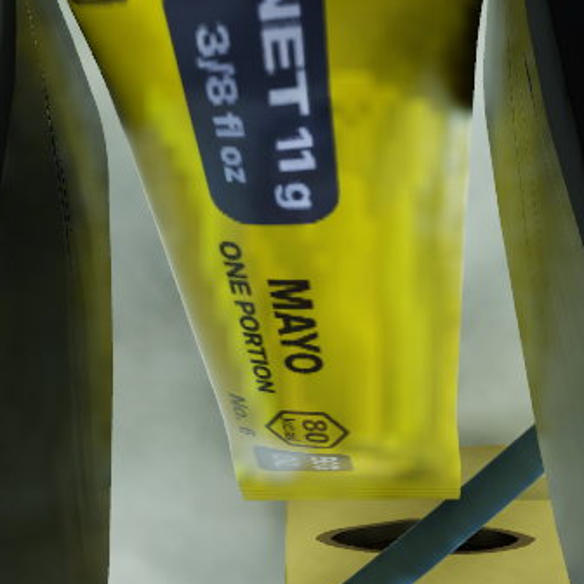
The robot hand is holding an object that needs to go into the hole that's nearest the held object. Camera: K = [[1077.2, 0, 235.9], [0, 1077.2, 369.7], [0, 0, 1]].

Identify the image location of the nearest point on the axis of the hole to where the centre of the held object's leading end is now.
[431, 493]
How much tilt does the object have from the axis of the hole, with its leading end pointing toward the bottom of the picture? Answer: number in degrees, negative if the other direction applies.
+11
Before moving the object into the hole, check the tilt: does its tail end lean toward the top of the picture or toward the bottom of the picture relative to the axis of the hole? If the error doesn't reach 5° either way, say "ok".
up
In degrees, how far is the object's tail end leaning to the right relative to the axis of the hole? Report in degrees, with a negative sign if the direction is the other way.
-1
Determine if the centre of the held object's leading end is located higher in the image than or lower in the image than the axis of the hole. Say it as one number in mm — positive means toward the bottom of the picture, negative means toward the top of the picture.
+0.4
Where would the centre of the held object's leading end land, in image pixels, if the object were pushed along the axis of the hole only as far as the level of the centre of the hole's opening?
[356, 540]
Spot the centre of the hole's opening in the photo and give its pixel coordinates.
[423, 536]
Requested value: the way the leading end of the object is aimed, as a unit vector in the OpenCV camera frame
[0.15, 0.49, 0.86]
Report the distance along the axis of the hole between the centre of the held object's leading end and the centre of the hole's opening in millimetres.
Unclear from nearly end-on: roughly 18 to 37 mm. A side view would settle it.
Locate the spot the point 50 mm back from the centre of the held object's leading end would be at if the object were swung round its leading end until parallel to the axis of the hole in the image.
[333, 384]
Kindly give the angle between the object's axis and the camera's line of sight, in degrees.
23°
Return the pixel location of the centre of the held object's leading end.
[350, 498]
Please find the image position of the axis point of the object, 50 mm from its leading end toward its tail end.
[321, 296]
